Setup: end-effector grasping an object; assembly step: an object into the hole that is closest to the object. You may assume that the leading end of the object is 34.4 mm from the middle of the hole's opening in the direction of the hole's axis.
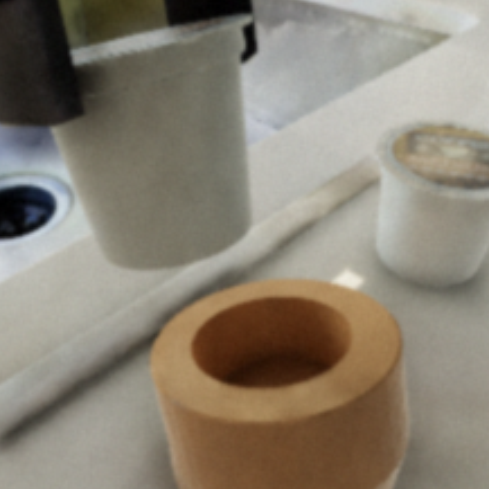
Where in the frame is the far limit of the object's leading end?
(175, 208)

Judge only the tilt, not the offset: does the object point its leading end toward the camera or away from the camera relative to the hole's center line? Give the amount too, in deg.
away, 1°

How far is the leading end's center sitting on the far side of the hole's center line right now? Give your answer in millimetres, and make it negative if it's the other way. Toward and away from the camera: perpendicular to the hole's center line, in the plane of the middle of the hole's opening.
-4

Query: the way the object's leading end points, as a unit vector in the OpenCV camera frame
[0.22, 0.92, 0.34]

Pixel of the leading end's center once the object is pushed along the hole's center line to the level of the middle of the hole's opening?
(203, 357)

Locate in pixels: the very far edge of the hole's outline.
(257, 298)

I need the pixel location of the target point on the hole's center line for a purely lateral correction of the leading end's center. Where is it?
(247, 214)

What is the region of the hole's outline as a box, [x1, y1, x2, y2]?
[191, 296, 352, 388]

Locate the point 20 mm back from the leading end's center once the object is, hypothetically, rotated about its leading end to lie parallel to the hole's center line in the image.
(158, 153)

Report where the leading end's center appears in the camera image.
(176, 234)

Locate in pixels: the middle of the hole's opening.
(269, 337)

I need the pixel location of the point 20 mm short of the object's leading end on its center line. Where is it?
(157, 154)

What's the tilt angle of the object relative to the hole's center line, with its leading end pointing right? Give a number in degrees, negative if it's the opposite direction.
0

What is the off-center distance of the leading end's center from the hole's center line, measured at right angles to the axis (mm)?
18 mm
